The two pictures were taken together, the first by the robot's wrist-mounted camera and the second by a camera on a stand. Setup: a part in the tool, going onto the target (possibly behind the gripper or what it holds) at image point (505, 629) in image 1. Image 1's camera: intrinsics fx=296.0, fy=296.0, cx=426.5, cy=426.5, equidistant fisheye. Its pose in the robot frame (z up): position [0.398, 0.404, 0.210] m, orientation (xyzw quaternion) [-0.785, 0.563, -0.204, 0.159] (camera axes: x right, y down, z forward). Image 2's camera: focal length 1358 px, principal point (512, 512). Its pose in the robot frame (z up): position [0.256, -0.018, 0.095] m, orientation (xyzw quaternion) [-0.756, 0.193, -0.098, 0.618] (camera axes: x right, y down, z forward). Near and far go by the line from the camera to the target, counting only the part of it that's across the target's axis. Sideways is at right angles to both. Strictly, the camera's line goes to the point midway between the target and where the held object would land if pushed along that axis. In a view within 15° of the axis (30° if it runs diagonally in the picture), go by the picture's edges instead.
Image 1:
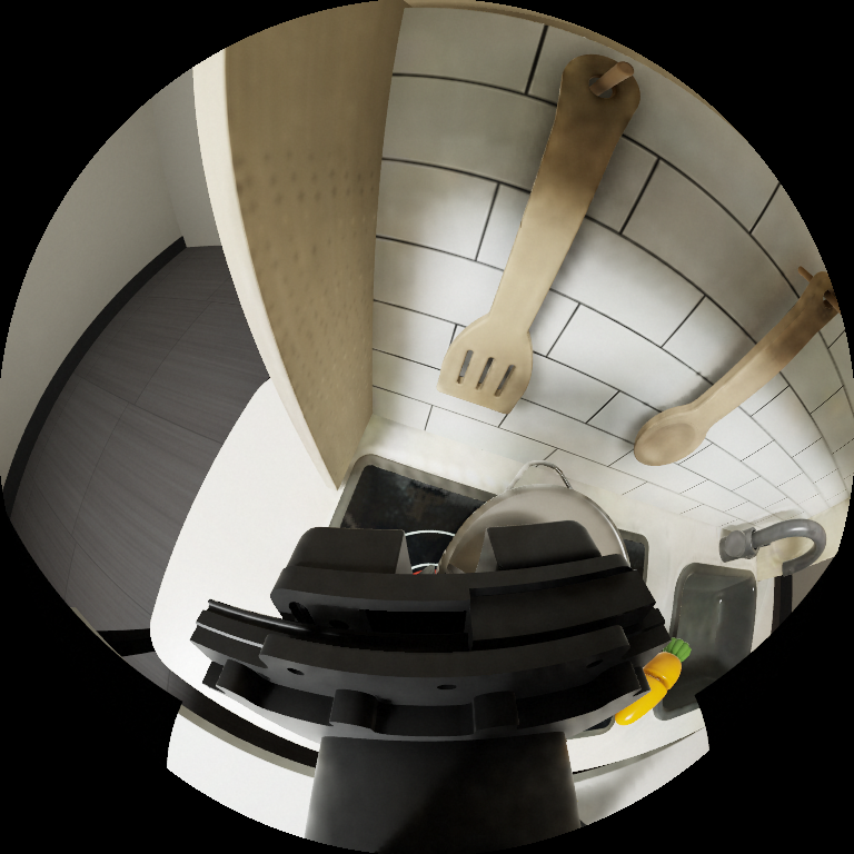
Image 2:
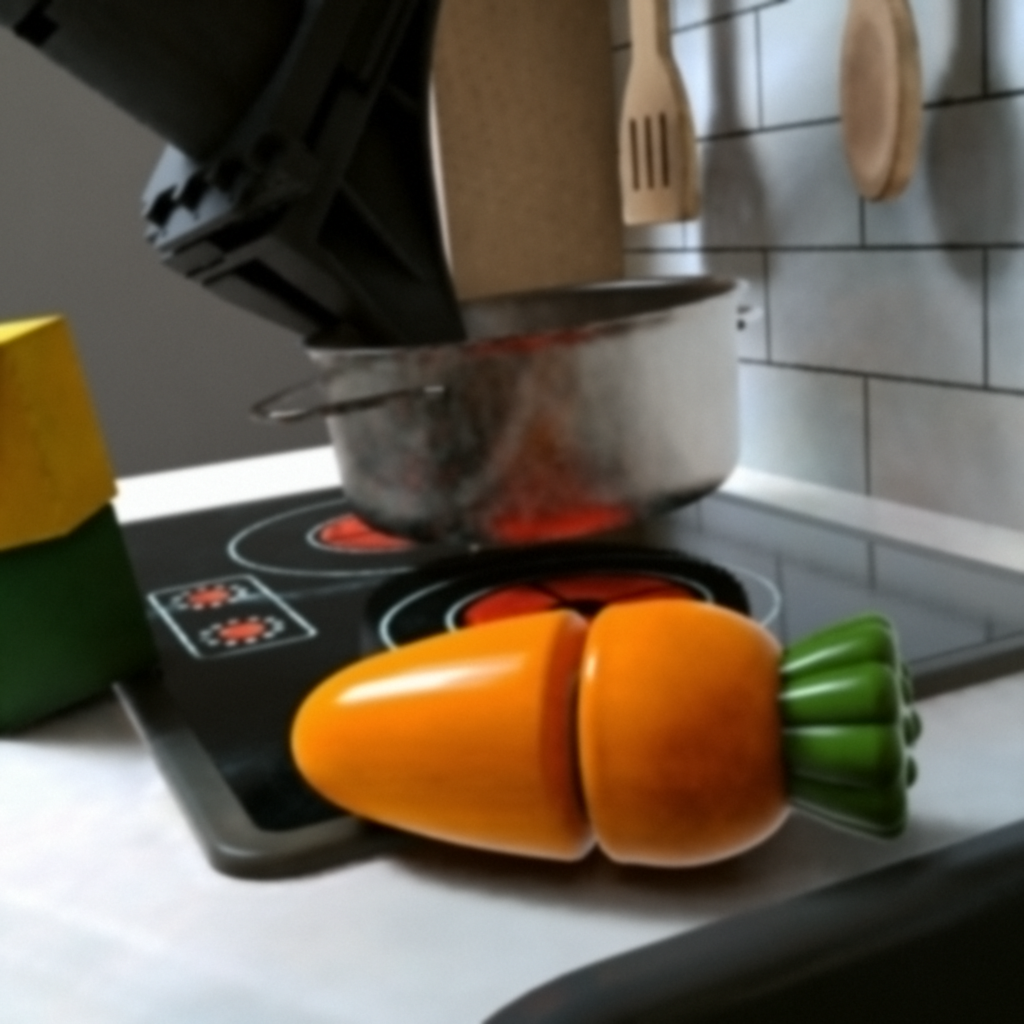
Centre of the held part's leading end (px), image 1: (511, 589)
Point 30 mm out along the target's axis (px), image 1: (523, 635)
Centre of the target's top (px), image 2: (465, 563)
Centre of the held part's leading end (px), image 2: (545, 496)
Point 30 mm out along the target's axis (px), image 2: (454, 453)
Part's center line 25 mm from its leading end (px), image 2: (534, 408)
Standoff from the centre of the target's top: 1.22 cm
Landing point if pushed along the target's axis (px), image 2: (549, 538)
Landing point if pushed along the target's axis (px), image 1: (504, 588)

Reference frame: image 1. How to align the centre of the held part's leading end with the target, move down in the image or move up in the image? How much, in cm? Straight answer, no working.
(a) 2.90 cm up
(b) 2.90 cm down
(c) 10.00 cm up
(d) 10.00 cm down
b

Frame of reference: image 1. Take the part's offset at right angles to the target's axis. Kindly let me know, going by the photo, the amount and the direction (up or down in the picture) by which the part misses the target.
Up, 29.0 mm

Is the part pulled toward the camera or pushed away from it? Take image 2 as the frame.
pushed

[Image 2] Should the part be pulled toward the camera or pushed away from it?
pulled

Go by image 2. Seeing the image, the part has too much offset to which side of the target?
The right

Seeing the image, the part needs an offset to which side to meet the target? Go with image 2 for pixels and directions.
The left
